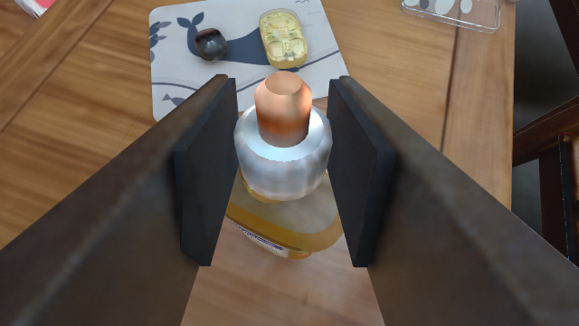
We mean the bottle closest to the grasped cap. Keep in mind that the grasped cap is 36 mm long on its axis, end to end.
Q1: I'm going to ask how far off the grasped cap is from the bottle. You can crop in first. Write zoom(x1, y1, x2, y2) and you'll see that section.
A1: zoom(150, 10, 380, 240)
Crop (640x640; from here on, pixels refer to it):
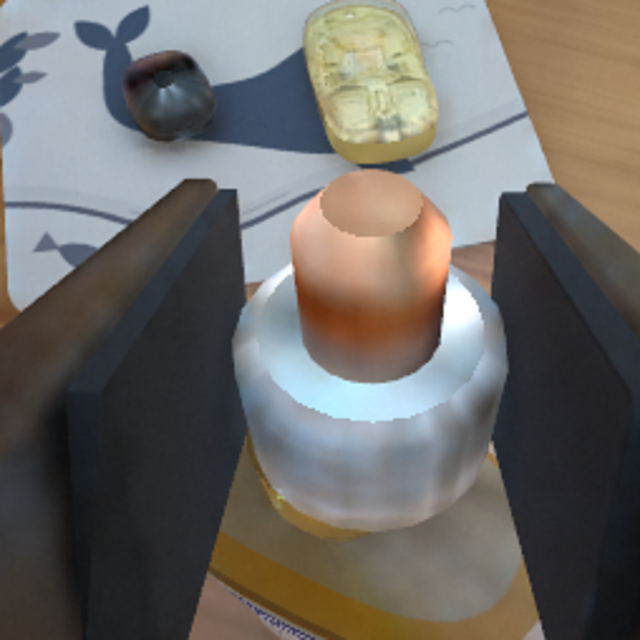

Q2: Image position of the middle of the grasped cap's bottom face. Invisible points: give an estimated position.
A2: [371, 424]

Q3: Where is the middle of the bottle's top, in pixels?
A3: [334, 425]

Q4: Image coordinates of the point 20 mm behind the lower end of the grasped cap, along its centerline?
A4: [371, 321]

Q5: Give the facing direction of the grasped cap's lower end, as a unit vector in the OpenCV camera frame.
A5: [-0.02, 0.56, 0.83]

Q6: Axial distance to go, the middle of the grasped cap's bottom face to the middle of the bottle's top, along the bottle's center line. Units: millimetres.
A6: 5.9 mm

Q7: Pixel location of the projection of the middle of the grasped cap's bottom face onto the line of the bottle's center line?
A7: [332, 409]

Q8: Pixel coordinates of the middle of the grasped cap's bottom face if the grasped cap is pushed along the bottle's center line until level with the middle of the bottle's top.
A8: [371, 440]

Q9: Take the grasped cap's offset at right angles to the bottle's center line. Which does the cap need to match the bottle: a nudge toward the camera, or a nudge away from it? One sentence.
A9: It needs a nudge away from the camera.

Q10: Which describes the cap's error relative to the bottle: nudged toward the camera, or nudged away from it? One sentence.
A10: It's nudged toward the camera.

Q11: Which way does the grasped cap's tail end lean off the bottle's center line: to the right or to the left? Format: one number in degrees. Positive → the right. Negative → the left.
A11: 1

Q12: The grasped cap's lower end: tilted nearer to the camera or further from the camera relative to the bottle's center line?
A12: Nearer

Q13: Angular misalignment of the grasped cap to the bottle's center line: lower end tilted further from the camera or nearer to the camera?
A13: Nearer
